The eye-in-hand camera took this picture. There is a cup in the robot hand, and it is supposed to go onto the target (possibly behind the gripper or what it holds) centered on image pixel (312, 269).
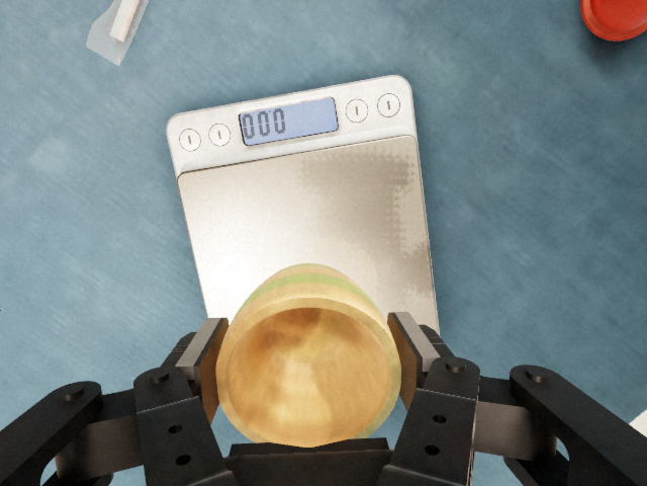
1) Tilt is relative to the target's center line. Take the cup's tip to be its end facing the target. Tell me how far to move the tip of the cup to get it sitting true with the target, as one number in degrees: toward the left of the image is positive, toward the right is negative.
-7°
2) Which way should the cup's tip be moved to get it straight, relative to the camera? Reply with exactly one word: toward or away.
away
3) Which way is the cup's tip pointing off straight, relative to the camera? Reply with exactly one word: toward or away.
toward
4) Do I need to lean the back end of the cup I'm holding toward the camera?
Yes.
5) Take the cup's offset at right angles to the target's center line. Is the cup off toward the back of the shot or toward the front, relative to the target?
Toward the back
